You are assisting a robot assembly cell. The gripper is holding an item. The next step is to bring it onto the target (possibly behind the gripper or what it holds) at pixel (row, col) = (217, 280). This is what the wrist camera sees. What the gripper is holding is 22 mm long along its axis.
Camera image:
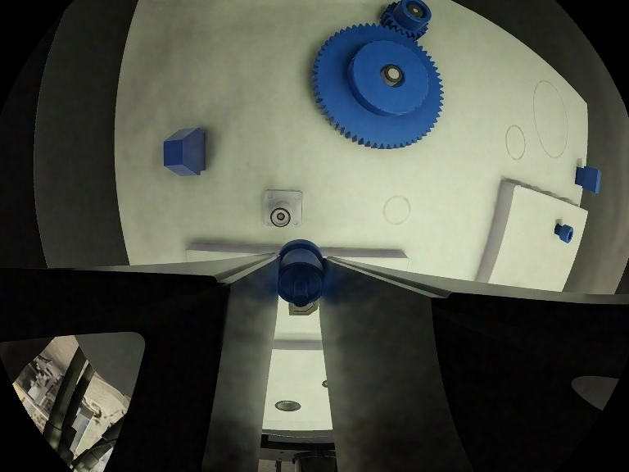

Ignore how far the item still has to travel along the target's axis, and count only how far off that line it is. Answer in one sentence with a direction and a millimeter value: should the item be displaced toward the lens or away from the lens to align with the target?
It should be displaced 6.0 mm toward the lens.

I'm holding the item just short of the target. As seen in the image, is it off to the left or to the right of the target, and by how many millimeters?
To the right, 9.0 mm
